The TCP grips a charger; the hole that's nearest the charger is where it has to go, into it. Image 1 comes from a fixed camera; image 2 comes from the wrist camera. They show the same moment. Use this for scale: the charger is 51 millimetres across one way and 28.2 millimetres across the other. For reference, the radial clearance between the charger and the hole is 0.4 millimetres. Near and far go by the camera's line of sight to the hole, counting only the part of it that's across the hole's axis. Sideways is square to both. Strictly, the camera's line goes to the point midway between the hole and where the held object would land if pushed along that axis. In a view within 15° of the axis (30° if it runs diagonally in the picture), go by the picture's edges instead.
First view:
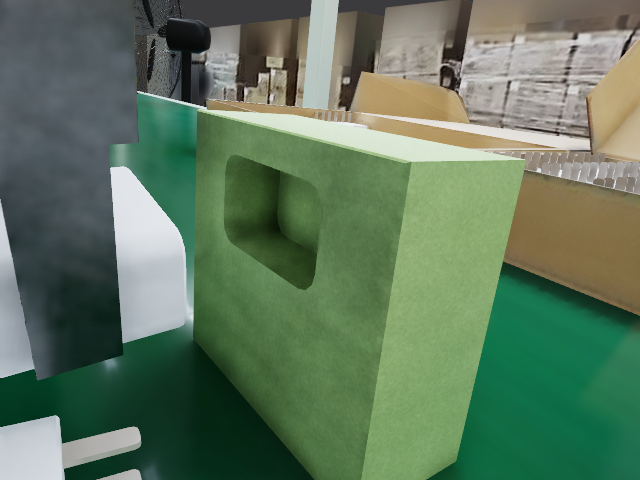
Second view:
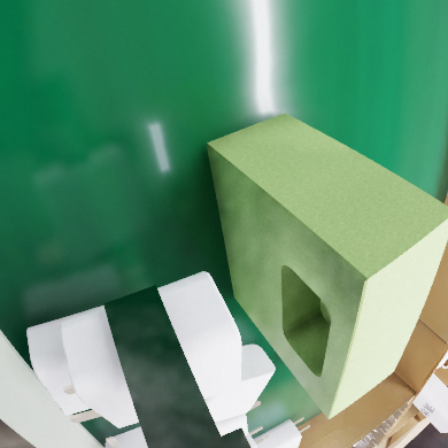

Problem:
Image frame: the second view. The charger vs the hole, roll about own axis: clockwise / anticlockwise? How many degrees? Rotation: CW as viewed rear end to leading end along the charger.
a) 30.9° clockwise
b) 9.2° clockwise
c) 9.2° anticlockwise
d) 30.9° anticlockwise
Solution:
b

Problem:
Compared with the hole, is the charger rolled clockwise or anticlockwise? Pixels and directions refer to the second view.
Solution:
Clockwise

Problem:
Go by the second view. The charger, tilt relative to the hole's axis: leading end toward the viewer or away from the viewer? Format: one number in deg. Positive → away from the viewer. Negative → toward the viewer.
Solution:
-1.2

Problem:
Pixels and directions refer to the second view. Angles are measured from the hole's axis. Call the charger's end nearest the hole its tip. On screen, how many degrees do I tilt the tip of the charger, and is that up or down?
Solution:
4.7°, up

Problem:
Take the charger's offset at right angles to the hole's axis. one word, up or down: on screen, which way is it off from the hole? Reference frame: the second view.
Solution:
up

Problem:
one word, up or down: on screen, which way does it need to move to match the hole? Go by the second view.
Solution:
down
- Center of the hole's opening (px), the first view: (264, 216)
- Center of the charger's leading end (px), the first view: (153, 240)
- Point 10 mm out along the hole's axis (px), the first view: (232, 219)
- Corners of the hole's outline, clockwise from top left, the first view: (226, 150), (324, 186), (312, 298), (222, 237)
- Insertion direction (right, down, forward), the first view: [0.80, -0.11, 0.59]
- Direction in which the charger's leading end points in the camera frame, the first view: [0.82, -0.18, 0.55]
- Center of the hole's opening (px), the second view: (303, 326)
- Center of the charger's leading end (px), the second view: (225, 332)
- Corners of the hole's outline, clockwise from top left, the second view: (280, 257), (332, 311), (320, 382), (282, 335)
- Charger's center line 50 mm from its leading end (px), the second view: (90, 381)
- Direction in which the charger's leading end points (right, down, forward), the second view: [0.93, -0.32, 0.18]
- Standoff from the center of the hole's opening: 28.0 mm
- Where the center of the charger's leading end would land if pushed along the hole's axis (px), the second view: (292, 296)
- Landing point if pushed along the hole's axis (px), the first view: (245, 230)

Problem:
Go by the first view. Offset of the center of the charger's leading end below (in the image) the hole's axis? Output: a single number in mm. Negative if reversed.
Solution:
3.5

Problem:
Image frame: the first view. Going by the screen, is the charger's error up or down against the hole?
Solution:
The error is down on the screen.
